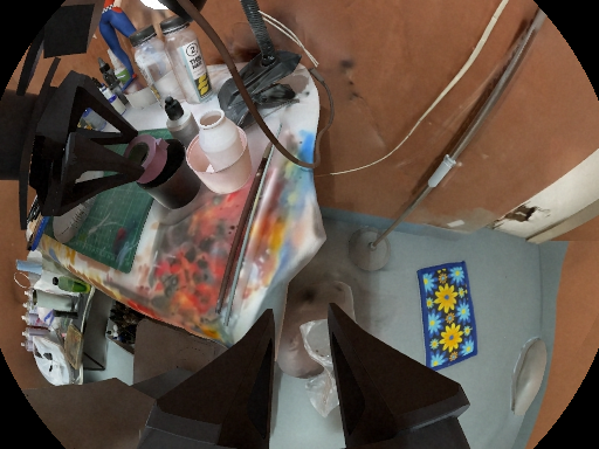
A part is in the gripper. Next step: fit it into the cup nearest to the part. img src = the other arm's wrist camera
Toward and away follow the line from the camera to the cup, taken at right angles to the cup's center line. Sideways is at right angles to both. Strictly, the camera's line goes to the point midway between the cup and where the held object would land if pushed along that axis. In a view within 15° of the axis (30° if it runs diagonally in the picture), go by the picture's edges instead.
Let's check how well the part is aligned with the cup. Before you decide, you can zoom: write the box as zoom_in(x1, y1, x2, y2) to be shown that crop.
zoom_in(100, 120, 220, 240)
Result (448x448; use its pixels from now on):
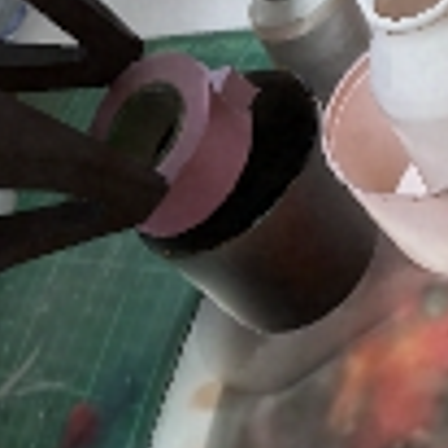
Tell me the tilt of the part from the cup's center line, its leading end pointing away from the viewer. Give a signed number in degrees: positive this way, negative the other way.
9
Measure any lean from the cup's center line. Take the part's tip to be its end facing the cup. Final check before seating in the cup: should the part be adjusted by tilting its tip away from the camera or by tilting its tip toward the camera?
It should be adjusted by tilting its tip 9° toward the camera.
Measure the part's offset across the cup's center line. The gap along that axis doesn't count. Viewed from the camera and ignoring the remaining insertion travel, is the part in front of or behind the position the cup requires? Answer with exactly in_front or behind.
in_front
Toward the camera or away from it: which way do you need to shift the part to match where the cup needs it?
Away
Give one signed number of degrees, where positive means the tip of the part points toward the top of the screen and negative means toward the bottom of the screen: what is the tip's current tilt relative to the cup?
10
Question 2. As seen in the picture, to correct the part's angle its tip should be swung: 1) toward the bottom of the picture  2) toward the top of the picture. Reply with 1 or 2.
1
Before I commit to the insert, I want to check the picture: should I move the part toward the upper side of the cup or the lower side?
Move it toward the upper side in the picture.
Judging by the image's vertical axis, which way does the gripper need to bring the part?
Up
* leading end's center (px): (185,156)
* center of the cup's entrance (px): (219,156)
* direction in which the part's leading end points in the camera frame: [0.00, 0.13, 0.99]
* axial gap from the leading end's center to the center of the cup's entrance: 21.7 mm
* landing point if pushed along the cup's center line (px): (225,202)
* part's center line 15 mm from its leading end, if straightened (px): (154,120)
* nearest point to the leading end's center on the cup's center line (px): (181,109)
